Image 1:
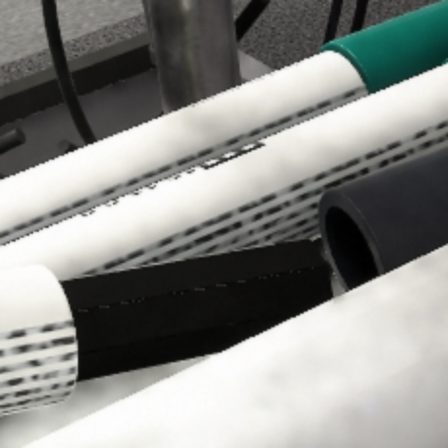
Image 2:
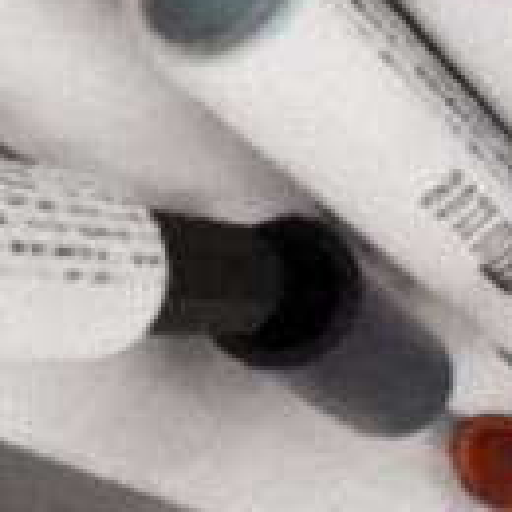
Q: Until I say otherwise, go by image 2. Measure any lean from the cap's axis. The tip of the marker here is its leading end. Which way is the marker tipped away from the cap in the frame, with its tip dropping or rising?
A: rising
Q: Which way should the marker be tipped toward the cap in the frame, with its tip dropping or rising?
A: dropping
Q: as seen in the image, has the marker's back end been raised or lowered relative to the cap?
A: it's been lowered.
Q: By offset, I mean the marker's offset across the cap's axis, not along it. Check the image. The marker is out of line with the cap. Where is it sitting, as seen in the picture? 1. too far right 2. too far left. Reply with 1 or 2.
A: 2
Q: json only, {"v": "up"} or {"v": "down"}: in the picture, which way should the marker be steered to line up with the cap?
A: {"v": "up"}
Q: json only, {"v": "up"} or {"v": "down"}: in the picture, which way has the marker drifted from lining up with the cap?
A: {"v": "down"}
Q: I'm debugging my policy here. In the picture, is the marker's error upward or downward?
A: Downward
